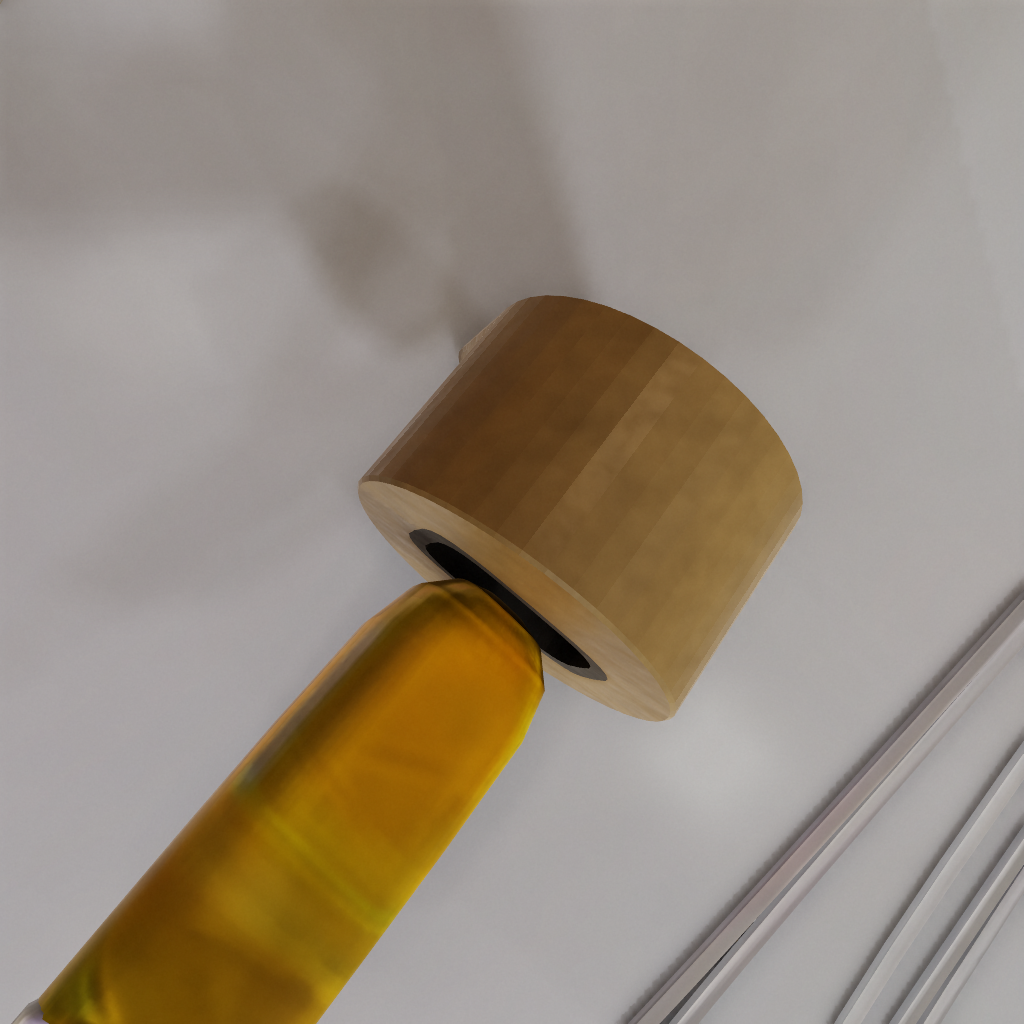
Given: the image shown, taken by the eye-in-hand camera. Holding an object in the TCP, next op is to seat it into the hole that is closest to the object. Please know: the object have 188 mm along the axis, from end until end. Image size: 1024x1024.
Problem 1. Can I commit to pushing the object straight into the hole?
No. Tilt the object's tail end 10° to the far side, pivoting on its leading end. Then slide it straight in.
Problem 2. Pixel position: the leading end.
(503, 609)
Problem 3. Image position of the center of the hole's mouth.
(506, 606)
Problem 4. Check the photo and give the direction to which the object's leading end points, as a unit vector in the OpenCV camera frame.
[0.57, -0.68, 0.46]
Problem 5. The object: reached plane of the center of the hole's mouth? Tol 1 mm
yes
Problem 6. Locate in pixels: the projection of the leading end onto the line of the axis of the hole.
(504, 609)
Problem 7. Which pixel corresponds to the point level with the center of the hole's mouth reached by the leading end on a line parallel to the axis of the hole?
(505, 606)
